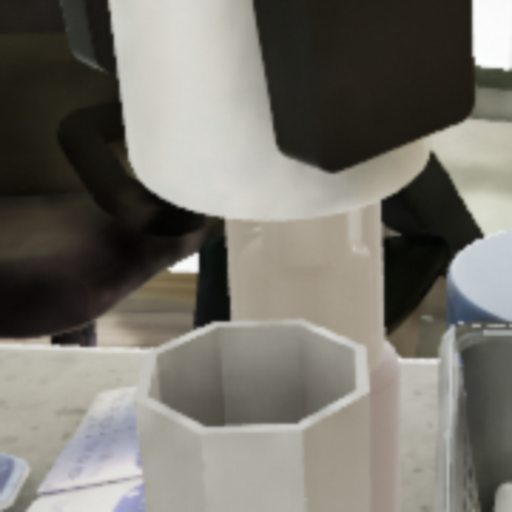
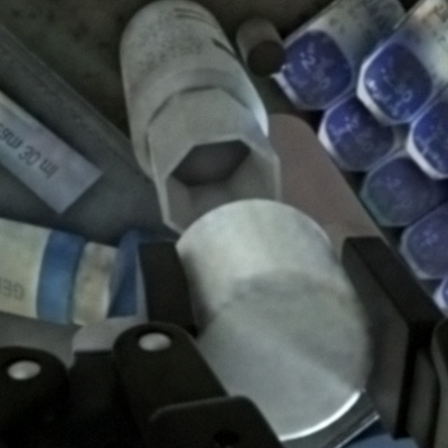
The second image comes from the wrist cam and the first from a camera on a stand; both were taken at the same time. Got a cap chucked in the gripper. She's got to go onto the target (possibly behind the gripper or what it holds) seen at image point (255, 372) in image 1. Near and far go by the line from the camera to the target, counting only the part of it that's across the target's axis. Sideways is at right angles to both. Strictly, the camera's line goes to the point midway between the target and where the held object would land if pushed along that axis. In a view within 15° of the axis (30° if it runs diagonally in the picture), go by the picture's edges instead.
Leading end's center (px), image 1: (285, 160)
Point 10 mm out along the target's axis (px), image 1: (250, 298)
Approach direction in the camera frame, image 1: [-0.06, 0.88, 0.47]
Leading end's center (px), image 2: (249, 275)
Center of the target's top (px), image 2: (221, 192)
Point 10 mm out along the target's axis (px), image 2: (228, 211)
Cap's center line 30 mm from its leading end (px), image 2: (276, 350)
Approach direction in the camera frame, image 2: [-0.06, -0.45, 0.89]
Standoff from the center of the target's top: 25 mm
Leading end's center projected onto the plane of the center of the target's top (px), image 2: (230, 222)
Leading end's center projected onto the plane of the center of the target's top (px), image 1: (292, 345)
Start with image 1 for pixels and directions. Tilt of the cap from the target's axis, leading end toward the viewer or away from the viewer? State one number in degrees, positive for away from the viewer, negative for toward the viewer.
3
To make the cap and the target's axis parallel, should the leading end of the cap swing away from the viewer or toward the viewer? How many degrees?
Toward, 3°
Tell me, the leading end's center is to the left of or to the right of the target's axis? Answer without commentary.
Right
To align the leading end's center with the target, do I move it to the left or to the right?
Left
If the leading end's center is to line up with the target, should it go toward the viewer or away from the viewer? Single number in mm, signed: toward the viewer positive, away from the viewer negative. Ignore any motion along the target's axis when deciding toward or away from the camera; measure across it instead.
6
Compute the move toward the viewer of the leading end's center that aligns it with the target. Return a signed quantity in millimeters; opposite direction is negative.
6
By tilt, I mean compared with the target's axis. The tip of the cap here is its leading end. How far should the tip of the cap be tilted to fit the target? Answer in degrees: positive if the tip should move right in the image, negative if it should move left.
-2°
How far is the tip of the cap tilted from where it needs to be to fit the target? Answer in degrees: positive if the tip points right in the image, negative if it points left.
+2°
